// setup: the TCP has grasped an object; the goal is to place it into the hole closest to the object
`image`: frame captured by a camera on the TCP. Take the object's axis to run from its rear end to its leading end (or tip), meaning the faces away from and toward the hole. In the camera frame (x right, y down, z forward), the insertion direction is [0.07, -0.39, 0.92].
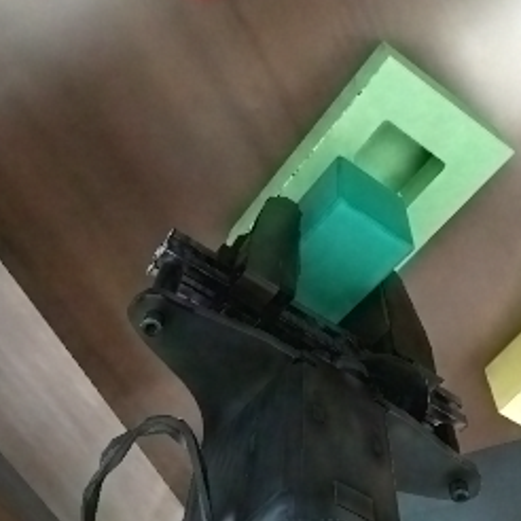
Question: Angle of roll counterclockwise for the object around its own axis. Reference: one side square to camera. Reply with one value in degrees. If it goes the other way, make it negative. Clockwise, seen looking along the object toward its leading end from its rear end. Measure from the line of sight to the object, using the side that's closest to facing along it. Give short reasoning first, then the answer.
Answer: Across its leading end, its midline runs from (285, 213) to (351, 256)
Square to the camera, that would run from (278, 233) to (359, 237)
So it's rolled about 35° clockwise
So: -35
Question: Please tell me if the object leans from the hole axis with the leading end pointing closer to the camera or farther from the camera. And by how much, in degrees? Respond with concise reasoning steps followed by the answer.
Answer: If it were straight, the object would be seen about 30° from end-on
It's seen about 34° from end-on
Its rear end leans 34 - 30 = 4° farther from the camera, so its leading end points closer to the camera
So: 4° closer
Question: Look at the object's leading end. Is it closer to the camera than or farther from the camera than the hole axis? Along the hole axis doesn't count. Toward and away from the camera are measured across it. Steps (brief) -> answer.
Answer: Leading end at (318, 235), hole at (364, 200)
Gap along the axis ≈ 22.7 mm
Pushed straight in, it lands at (319, 206)
Its miss has a component of 3.8 px farther from the camera
Scale that way ≈ 2.29 px/mm
Offset = 3.8 / 2.29 = 1.7 mm
So: Farther
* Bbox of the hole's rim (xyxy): [286, 118, 448, 273]
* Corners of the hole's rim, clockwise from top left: (385, 118), (448, 164), (345, 273), (286, 234)
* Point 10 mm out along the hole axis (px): (365, 212)
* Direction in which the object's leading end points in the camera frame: [0.07, -0.46, 0.88]
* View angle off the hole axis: 27°
